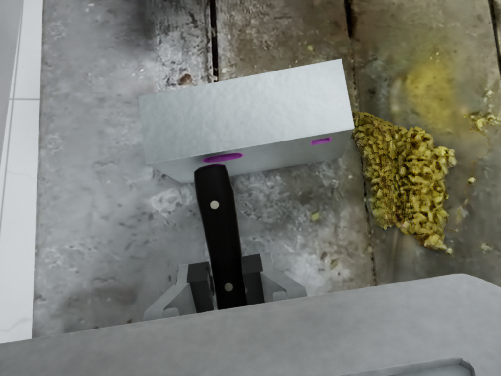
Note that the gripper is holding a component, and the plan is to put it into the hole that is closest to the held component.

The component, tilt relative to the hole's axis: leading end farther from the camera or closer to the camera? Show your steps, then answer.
If it were straight, the component would be seen about 77° from end-on
It's seen about 87° from end-on
Its back end leans 87 - 77 = 10° farther from the camera, so its leading end points closer to the camera
So: closer
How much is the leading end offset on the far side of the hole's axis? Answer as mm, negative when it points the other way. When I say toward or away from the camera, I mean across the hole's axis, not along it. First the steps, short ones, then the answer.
Leading end at [210, 164], hole at [222, 157]
Gap along the axis ≈ 2.5 mm
Pushed straight in, it lands at [209, 159]
Its miss has a component of 0.1 px farther from the camera
Scale that way ≈ 0.48 px/mm
Offset = 0.1 / 0.48 = 0.2 mm
So: 0.2
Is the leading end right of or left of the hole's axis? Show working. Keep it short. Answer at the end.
Leading end at [210, 164], hole at [222, 157]
Gap along the axis ≈ 2.5 mm
Pushed straight in, it lands at [209, 159]
Its miss has a component of 13.1 px left
Scale that way ≈ 2.04 px/mm
Offset = 13.1 / 2.04 = 6.4 mm
So: left
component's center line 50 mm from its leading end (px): [225, 265]
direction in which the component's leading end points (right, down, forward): [-0.15, -0.99, -0.02]
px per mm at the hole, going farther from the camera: 0.5
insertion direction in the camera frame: [-0.14, -0.98, 0.16]
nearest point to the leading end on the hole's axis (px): [223, 162]
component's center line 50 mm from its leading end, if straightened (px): [223, 267]
